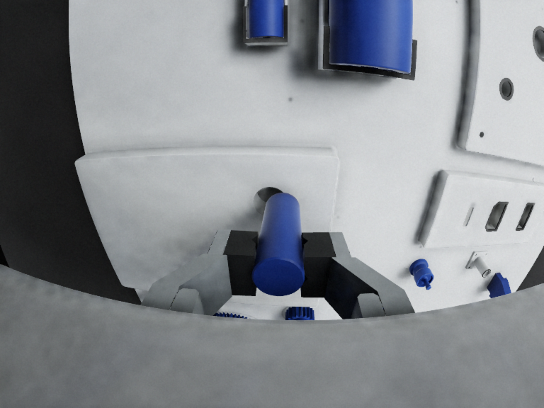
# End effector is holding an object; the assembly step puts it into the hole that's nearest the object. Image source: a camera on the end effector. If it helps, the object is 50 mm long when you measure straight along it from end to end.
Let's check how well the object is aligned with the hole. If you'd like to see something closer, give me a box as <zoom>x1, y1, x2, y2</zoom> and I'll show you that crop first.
<zoom>230, 160, 380, 310</zoom>
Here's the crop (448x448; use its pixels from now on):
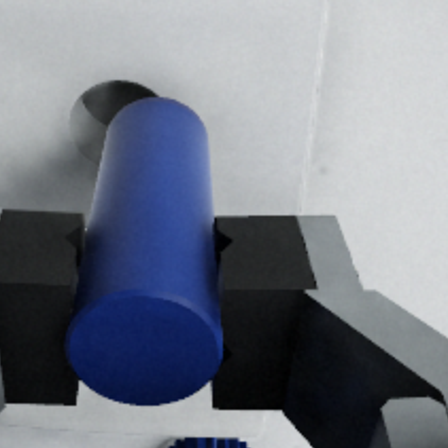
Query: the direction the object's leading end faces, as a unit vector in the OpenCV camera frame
[0.06, -0.42, 0.90]
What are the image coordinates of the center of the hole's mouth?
[120, 127]
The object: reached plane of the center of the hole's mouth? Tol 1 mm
no
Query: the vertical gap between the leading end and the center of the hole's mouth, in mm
4.5
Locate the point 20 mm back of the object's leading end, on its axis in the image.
[153, 207]
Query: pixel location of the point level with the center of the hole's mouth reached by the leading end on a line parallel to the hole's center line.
[158, 129]
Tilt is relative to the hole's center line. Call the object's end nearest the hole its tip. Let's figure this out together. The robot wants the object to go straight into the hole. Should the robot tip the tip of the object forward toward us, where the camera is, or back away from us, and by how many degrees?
Forward toward us, 5 degrees.
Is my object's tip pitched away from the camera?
Yes.
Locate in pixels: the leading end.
[157, 143]
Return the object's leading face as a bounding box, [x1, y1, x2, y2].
[106, 95, 208, 187]
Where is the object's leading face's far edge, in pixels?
[151, 187]
